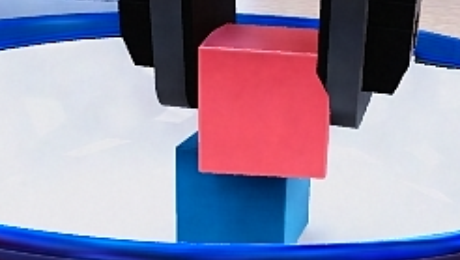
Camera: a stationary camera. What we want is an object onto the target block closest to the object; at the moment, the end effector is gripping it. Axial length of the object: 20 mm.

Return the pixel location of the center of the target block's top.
x=248, y=136
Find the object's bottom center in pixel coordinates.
x=268, y=155
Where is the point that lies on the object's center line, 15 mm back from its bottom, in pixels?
x=270, y=69
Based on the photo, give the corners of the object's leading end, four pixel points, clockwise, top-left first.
x=218, y=133, x=329, y=140, x=326, y=180, x=198, y=173
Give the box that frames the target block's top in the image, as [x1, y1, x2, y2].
[173, 115, 314, 160]
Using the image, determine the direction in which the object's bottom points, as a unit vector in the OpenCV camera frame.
[-0.07, 0.94, 0.34]
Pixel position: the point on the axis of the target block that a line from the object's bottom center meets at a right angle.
x=248, y=134
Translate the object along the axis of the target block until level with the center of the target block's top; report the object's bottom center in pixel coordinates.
x=268, y=157
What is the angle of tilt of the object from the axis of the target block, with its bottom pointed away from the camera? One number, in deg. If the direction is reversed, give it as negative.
+1
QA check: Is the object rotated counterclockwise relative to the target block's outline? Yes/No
Yes
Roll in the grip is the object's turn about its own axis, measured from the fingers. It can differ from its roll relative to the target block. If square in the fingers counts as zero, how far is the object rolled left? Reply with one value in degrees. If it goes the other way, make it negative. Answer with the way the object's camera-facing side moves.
-9
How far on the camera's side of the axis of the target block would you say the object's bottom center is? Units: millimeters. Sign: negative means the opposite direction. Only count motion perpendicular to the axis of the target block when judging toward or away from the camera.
+11.7
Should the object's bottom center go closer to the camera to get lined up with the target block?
No
